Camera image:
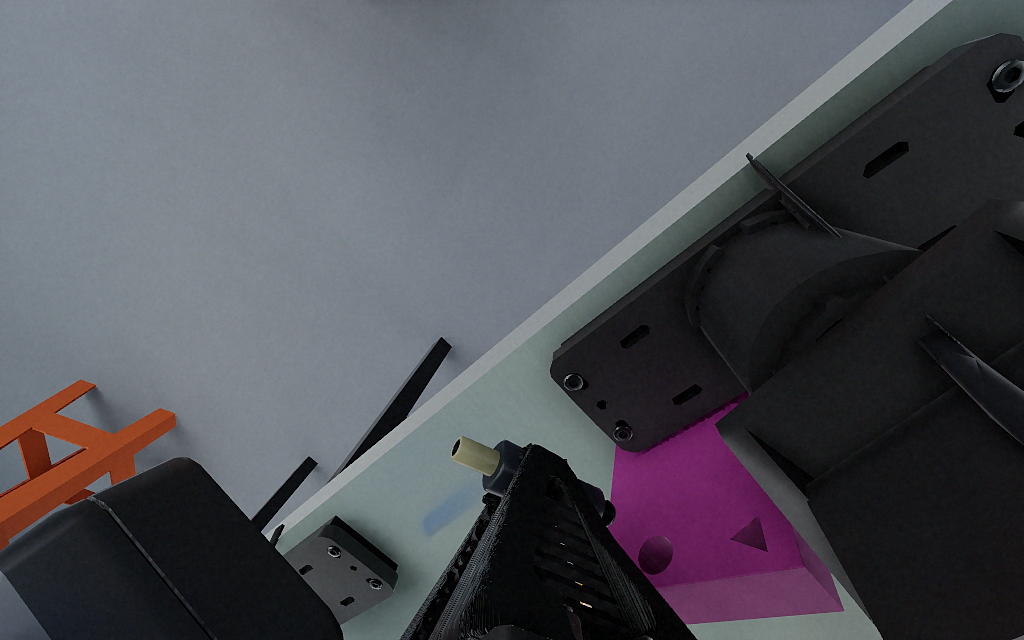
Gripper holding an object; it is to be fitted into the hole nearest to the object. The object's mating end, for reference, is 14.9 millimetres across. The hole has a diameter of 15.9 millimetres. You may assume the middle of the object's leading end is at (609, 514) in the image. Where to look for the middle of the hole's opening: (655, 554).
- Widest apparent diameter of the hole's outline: 40 px
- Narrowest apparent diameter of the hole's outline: 33 px
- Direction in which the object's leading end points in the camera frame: [0.84, 0.47, 0.26]
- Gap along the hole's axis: 0.028 m
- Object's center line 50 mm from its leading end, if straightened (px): (523, 429)
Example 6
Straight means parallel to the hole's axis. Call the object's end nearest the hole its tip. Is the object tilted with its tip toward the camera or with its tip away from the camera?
It's tilted 1.8° with its tip away from the camera.
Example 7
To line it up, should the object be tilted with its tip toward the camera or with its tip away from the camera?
Tilt it 1.8° with its tip toward the camera.
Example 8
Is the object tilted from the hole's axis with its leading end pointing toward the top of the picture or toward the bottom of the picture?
Up
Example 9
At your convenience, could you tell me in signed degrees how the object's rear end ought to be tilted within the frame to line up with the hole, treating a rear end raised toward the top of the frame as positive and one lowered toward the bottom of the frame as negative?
+17.5°
